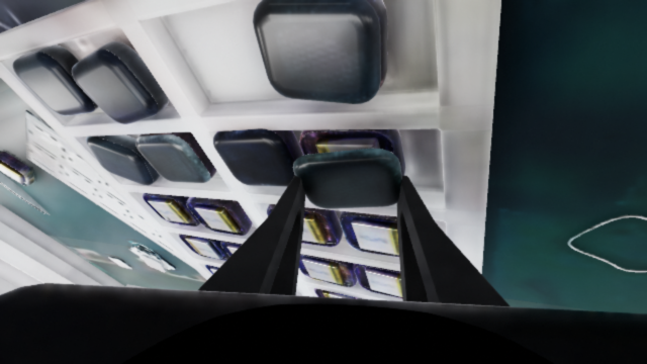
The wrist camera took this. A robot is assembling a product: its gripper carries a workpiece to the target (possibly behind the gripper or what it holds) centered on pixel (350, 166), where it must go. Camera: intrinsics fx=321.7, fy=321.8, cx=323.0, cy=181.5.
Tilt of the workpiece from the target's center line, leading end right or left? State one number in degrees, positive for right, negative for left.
-13

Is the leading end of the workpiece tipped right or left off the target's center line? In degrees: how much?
13° left

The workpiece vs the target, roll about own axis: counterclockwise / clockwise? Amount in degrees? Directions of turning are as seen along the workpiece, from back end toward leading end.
3° clockwise

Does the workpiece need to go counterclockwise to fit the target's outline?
Yes
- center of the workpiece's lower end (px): [349, 180]
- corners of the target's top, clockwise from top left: [313, 144], [375, 143], [385, 187], [330, 185]
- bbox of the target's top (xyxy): [313, 143, 385, 187]
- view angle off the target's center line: 47°
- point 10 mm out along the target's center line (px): [343, 181]
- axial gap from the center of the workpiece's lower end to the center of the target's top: 0.0086 m
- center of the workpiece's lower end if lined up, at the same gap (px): [344, 179]
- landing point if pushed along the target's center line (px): [354, 167]
